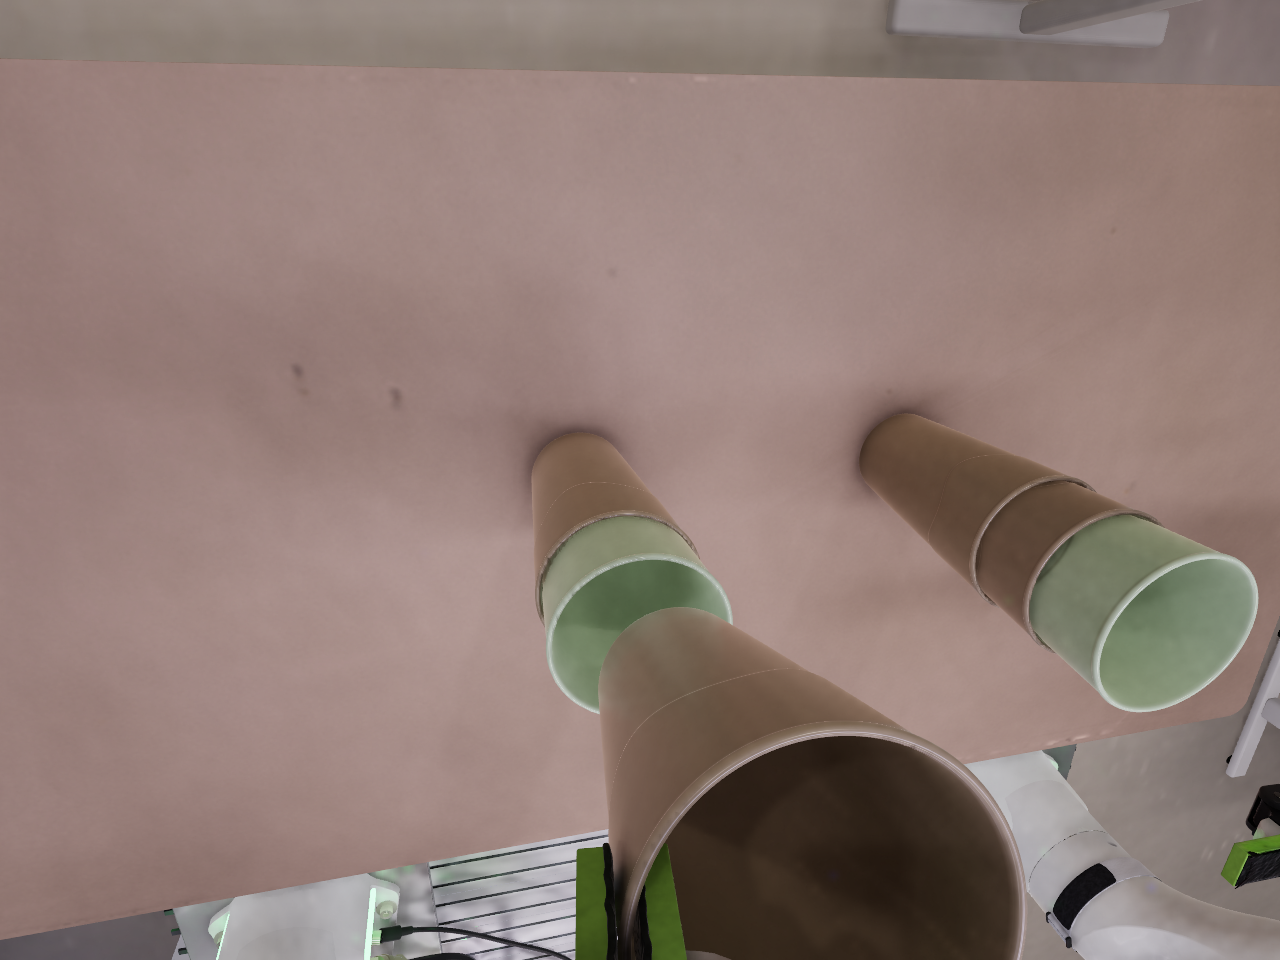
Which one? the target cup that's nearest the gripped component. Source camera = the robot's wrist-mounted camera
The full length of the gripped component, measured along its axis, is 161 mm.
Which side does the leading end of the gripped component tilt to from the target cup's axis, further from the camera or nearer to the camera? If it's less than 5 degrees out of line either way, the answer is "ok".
Further
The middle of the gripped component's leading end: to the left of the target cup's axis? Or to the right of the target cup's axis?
Right
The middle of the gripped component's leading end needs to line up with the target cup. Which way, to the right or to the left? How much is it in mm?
6.7 mm left
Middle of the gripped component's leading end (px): (676, 684)
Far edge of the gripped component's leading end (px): (705, 753)
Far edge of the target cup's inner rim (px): (669, 705)
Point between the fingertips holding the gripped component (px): (622, 889)
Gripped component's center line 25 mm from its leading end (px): (689, 705)
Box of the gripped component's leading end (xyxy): [598, 606, 752, 761]
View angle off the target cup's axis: 37 degrees
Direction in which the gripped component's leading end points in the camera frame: [-0.16, -0.05, 0.99]
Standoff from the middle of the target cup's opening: 37.1 mm
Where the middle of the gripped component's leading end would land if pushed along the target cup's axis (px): (655, 634)
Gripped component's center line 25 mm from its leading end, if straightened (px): (693, 724)
